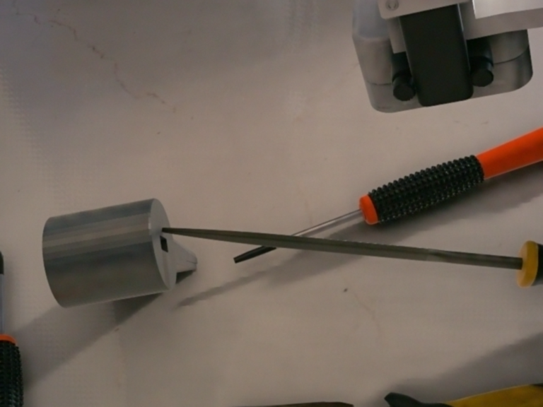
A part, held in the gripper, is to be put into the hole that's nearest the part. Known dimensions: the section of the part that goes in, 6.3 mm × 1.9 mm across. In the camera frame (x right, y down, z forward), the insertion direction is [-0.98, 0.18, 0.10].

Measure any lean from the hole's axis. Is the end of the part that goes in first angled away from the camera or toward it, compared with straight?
toward
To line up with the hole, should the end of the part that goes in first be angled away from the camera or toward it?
away
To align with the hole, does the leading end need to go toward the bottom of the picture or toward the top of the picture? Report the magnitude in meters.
down, 0.0046 m
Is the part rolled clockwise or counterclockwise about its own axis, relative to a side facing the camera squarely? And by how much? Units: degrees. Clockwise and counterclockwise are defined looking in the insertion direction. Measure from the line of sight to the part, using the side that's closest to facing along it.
clockwise, 20.3°
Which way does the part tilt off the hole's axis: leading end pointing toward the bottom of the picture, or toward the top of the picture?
up
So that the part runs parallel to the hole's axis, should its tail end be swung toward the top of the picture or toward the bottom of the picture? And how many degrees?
up, 15.4°
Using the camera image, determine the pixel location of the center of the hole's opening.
(163, 244)
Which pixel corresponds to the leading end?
(162, 229)
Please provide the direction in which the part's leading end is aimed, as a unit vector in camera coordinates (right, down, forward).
[-0.99, -0.09, 0.08]
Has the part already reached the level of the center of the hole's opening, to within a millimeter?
yes
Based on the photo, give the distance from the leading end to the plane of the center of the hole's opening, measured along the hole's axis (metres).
0.0003 m
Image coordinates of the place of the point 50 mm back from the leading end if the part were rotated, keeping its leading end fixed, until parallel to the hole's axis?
(313, 202)
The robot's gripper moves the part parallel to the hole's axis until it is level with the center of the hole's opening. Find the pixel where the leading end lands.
(161, 230)
